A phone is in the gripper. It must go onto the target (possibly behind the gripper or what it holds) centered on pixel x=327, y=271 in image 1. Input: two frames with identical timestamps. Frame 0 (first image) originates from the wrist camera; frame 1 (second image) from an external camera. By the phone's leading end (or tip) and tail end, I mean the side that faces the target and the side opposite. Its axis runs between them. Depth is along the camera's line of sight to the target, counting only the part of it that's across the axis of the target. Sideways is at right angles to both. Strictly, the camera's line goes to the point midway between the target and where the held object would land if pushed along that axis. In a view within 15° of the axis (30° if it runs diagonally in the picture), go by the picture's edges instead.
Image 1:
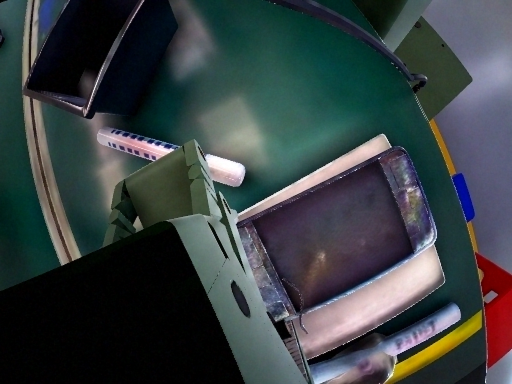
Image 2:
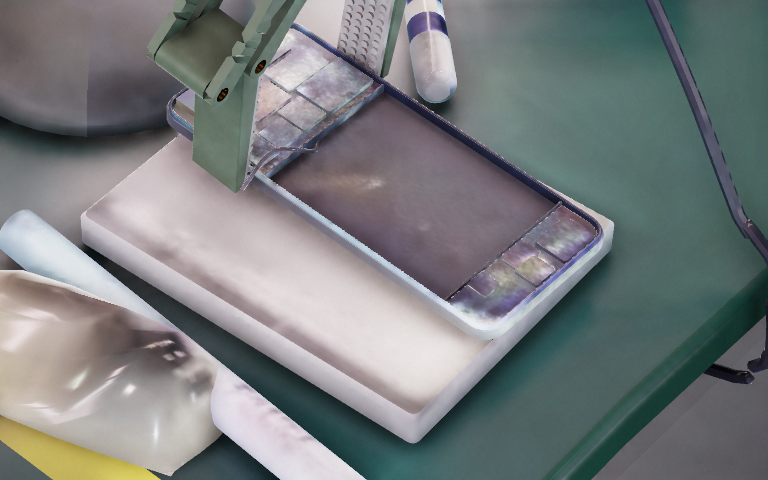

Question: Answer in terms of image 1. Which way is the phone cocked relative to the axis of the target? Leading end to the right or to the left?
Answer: left

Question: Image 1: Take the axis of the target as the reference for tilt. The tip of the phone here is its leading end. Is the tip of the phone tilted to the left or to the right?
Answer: The tip is tilted to the left.

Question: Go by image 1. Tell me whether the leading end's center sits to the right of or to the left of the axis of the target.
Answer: left

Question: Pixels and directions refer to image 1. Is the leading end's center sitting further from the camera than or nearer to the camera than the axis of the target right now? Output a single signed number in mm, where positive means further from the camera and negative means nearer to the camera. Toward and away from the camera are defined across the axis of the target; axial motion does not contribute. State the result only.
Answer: -20

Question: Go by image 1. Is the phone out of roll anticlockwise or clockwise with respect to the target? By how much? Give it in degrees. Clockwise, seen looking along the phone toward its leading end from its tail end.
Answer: clockwise, 3°
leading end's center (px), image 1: [315, 249]
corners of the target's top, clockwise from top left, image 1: [182, 244], [384, 132], [446, 282], [267, 375]
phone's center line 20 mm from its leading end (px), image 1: [321, 256]
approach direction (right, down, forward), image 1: [0.12, -0.02, 0.99]
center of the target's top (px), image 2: [348, 218]
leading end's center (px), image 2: [381, 179]
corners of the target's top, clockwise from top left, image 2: [77, 215], [289, 41], [617, 221], [415, 420]
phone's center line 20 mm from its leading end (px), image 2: [384, 143]
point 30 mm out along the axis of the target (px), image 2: [349, 162]
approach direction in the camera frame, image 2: [-0.03, 0.69, 0.72]
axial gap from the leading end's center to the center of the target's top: 6 mm
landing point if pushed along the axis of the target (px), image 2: [380, 189]
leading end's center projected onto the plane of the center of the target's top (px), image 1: [314, 247]
